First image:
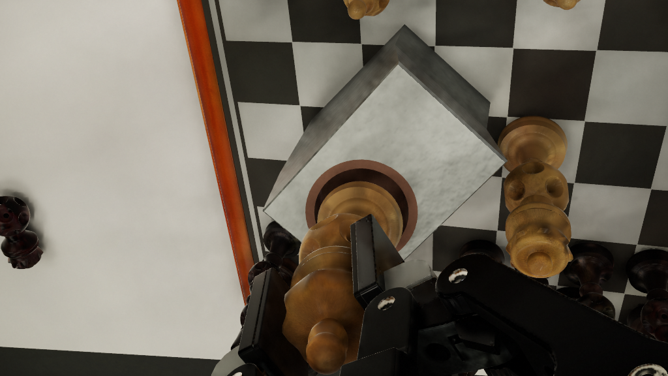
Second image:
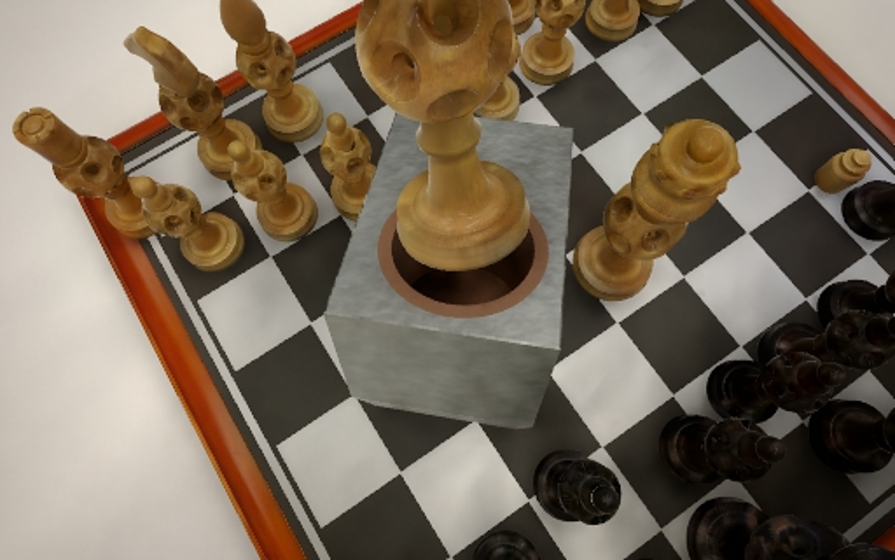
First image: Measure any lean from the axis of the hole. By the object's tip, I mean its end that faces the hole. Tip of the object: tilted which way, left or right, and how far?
5° to the right

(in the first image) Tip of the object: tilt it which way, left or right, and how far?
5° to the left

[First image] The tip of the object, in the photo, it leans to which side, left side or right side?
right

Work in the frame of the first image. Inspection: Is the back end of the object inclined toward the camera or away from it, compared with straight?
The back end is inclined 8° toward the camera.

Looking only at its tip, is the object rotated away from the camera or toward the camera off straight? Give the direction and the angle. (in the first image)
Away from the camera, 8°
